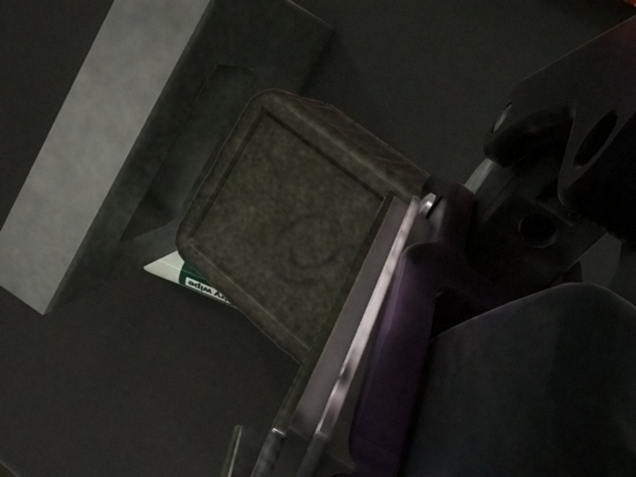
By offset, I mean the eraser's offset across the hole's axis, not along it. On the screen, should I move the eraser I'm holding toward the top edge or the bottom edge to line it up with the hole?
bottom

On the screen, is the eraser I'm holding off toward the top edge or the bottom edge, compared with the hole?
top

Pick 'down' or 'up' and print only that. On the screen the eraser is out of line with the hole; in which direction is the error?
up

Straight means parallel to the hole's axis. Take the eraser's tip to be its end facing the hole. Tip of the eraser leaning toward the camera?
No

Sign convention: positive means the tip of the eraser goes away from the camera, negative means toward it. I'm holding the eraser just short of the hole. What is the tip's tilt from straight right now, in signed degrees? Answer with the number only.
16

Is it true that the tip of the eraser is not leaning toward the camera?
Yes

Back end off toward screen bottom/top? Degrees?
Toward screen bottom, 5°

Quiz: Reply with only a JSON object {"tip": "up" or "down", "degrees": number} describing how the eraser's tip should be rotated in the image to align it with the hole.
{"tip": "down", "degrees": 5}

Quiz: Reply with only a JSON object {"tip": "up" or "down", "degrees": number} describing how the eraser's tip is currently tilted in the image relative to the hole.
{"tip": "up", "degrees": 5}

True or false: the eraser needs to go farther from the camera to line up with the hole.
True

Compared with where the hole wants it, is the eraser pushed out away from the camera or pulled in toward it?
Pulled in
